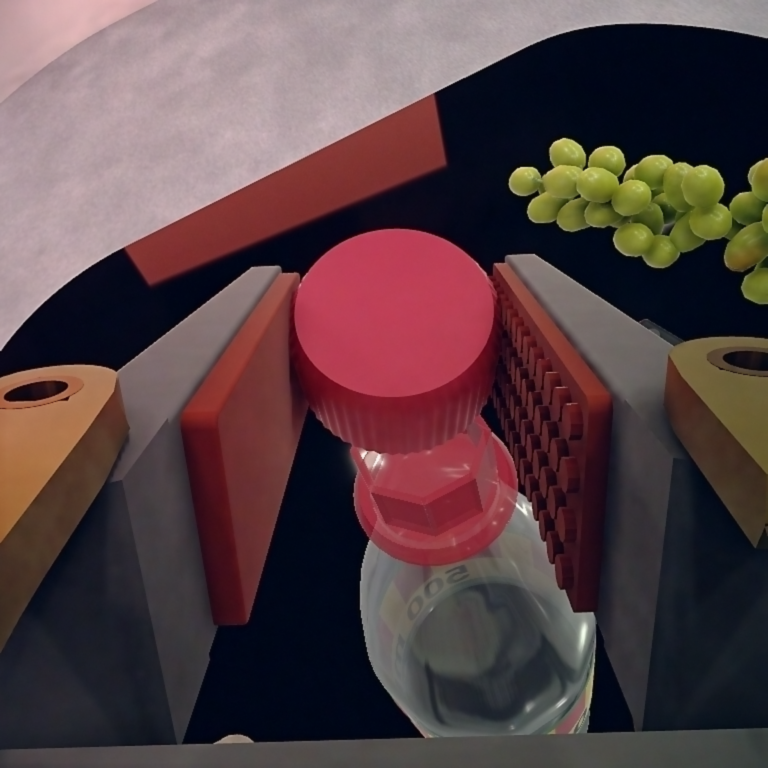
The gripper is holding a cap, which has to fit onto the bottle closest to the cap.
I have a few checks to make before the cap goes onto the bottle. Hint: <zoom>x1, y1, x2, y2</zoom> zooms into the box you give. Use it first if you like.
<zoom>270, 220, 620, 570</zoom>
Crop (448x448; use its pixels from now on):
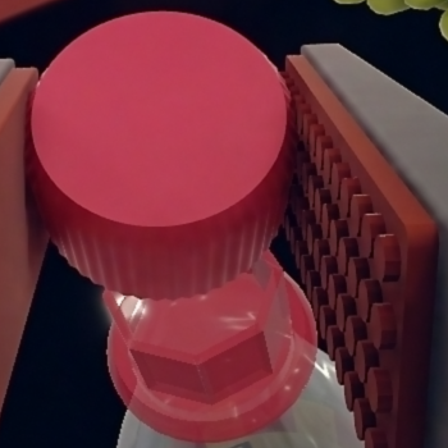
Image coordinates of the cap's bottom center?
(162, 184)
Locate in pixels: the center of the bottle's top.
(191, 282)
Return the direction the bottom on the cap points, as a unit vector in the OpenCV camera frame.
[0.05, 0.45, 0.89]
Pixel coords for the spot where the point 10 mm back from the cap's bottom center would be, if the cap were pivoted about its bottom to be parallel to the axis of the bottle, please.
(145, 130)
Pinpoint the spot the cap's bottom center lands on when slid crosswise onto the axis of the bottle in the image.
(163, 199)
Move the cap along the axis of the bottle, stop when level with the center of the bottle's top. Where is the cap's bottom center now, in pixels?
(190, 268)
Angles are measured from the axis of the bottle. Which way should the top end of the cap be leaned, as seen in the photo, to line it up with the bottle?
Left
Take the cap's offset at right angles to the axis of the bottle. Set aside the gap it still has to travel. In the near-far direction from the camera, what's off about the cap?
It's too far from the camera.
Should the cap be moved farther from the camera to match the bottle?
No
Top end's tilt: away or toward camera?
toward
